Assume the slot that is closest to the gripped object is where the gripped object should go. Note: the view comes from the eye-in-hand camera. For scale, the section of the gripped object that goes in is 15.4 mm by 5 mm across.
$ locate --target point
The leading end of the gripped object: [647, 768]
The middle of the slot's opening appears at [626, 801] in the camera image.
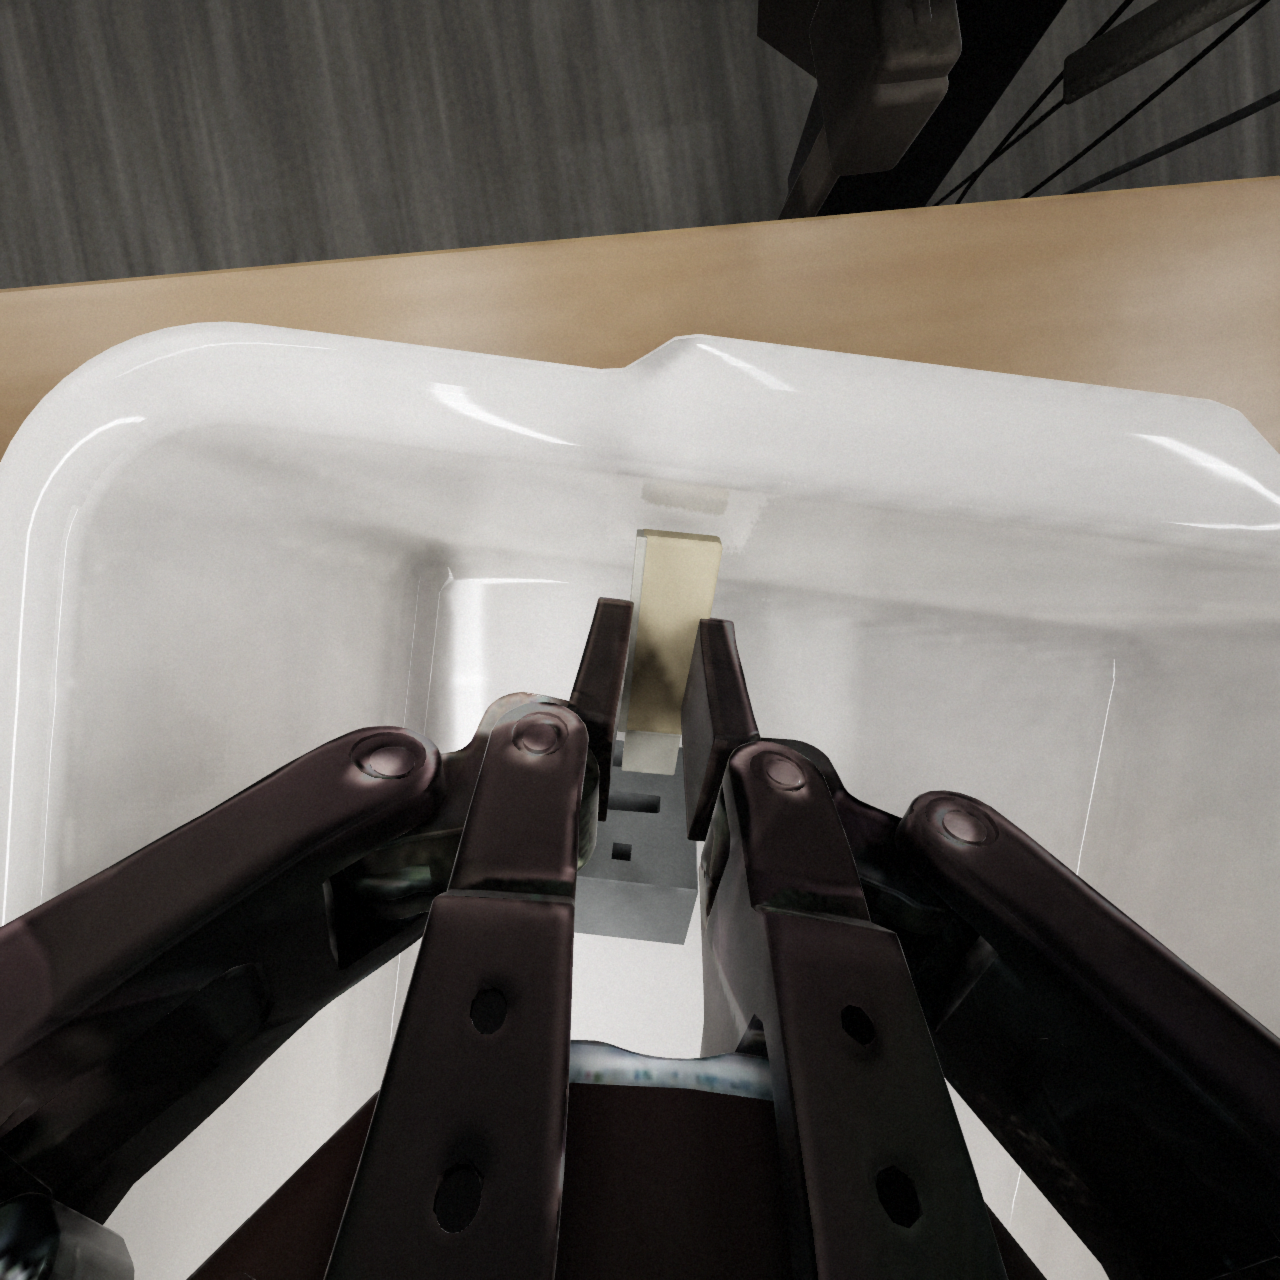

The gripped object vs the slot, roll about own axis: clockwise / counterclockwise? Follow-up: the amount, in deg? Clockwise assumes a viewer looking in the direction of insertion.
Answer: 2 degrees counterclockwise
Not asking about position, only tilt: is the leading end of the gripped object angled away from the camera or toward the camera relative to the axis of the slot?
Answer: Toward
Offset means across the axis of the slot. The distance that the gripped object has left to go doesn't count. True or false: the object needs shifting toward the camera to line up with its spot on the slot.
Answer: False
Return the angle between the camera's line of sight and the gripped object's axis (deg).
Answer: 47
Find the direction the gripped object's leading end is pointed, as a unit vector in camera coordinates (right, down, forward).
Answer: [-0.09, 0.86, 0.50]
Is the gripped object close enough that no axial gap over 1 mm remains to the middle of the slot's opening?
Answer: No
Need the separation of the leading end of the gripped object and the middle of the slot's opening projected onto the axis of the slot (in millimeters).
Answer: 14.4
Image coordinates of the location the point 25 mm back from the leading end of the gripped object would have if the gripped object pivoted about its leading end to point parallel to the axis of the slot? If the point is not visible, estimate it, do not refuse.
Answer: [661, 682]
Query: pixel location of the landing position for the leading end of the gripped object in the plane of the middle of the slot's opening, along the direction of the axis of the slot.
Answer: [641, 810]
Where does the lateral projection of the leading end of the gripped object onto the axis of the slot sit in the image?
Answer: [632, 760]
